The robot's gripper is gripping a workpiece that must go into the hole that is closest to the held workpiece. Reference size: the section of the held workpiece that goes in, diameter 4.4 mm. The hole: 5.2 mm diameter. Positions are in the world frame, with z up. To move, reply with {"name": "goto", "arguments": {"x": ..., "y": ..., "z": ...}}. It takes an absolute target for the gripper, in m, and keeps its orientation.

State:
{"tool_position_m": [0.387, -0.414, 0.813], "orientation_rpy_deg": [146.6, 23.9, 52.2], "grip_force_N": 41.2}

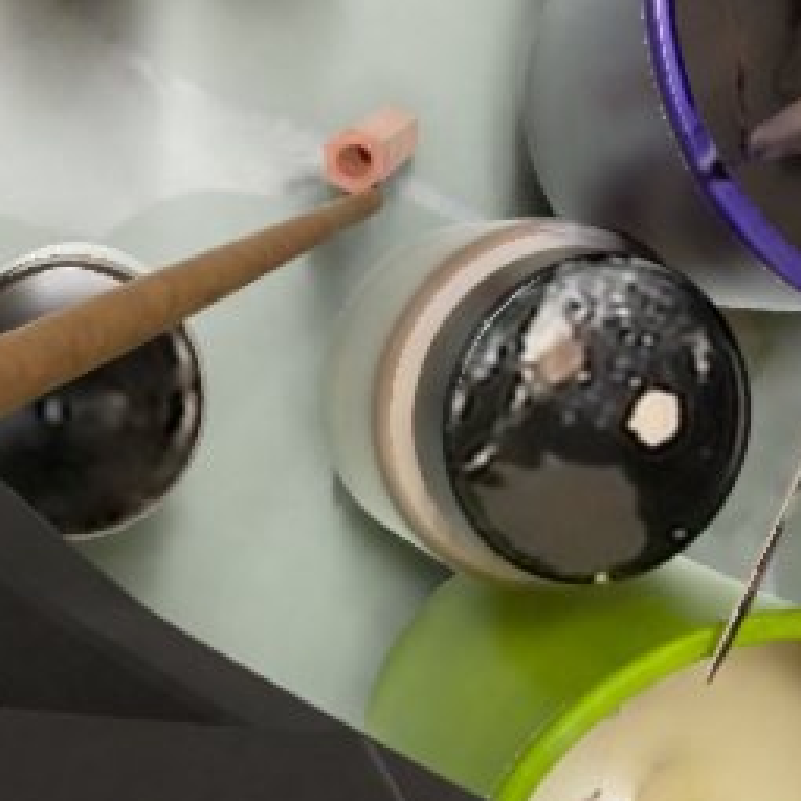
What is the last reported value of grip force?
41.2 N
